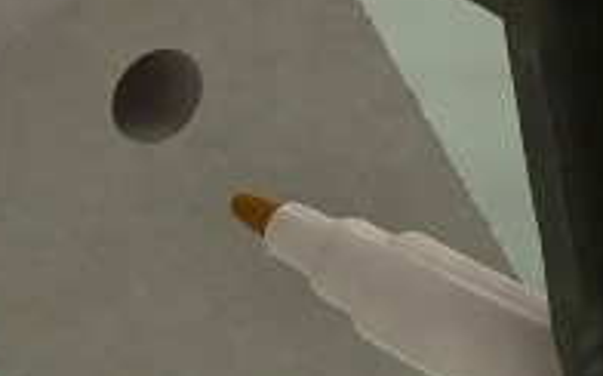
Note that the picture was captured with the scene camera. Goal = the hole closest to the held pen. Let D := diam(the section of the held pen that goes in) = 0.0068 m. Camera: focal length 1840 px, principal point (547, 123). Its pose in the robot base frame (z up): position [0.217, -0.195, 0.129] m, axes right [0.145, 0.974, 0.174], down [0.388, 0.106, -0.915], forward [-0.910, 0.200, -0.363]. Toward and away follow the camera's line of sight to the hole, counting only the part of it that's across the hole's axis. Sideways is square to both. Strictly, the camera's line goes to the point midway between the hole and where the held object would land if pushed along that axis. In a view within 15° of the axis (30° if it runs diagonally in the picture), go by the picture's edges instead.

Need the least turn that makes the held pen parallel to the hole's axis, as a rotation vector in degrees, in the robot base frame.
[0, 1, -10]

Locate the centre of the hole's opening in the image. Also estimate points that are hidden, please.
(157, 96)

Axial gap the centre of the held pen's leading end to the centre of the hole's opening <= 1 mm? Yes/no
no

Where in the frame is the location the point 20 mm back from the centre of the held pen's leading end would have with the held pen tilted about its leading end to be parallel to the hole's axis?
(384, 314)

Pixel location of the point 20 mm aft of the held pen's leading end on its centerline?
(419, 299)

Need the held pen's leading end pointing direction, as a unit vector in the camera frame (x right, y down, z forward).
[-0.77, -0.34, 0.54]

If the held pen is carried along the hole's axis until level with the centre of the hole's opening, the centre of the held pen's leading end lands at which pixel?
(133, 123)

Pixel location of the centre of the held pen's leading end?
(238, 202)

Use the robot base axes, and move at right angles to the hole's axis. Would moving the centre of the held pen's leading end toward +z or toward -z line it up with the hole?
+z

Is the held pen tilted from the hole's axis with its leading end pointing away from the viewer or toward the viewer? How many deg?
7.3 degrees toward

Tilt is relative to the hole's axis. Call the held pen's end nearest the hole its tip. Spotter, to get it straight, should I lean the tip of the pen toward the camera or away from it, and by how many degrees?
Away from the camera, 7.3°

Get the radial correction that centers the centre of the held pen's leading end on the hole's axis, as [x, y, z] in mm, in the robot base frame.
[-1.2, 1.8, 2.3]

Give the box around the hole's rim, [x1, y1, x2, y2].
[112, 48, 202, 143]

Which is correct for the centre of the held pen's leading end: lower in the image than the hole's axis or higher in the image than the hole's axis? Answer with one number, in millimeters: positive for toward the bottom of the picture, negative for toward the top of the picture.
3.1

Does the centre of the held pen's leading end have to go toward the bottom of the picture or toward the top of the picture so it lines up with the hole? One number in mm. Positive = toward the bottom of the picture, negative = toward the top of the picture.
-3.1

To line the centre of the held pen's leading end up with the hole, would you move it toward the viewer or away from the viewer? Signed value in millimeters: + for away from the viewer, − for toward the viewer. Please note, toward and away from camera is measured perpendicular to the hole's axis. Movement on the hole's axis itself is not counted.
0.3

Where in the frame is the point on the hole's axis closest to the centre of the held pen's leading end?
(263, 173)

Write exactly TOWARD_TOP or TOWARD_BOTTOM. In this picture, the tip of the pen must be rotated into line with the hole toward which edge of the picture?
TOWARD_TOP

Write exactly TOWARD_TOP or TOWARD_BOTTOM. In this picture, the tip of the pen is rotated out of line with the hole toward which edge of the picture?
TOWARD_BOTTOM
